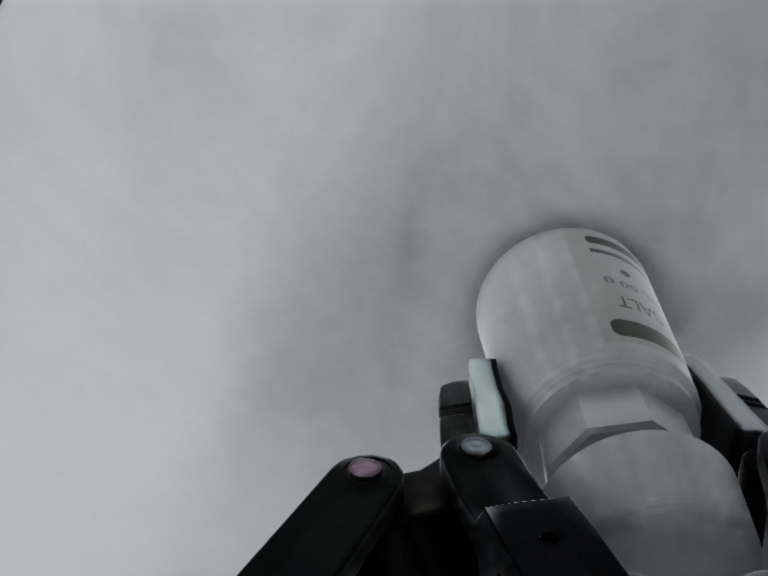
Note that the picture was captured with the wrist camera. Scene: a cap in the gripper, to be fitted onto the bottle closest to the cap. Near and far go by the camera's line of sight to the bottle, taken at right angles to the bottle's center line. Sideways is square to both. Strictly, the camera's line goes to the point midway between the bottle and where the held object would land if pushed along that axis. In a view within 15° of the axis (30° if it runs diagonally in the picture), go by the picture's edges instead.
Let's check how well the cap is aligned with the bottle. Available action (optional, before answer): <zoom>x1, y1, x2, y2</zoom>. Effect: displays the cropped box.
<zoom>448, 256, 768, 576</zoom>
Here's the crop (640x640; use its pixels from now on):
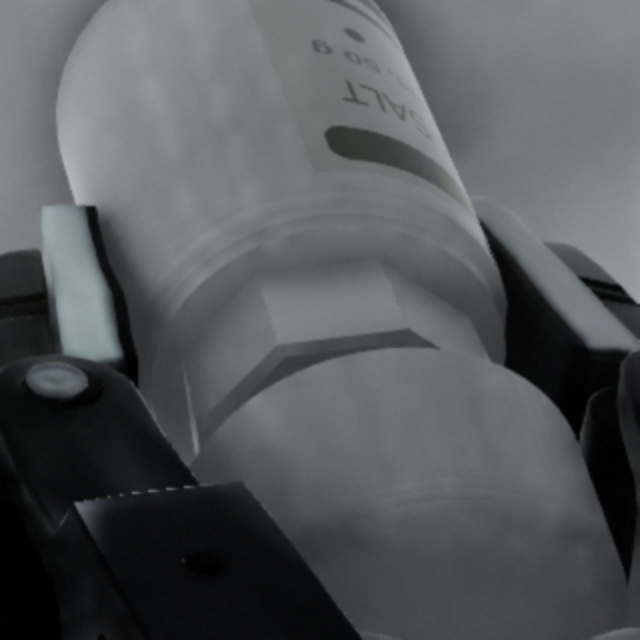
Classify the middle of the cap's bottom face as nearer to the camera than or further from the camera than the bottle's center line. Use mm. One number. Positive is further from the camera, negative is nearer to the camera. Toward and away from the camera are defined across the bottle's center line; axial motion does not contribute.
-2.4
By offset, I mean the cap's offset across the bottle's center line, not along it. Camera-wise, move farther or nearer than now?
Farther
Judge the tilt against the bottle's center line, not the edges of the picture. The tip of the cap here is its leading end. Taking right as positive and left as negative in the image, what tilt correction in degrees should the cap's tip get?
2°
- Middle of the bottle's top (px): (352, 454)
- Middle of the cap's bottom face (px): (376, 516)
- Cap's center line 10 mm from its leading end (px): (412, 610)
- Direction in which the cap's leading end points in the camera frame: [0.03, -0.44, 0.90]
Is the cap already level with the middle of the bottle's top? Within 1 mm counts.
No
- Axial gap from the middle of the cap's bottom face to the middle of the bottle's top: 10.0 mm
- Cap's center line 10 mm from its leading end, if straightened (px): (409, 612)
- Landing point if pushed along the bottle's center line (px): (348, 434)
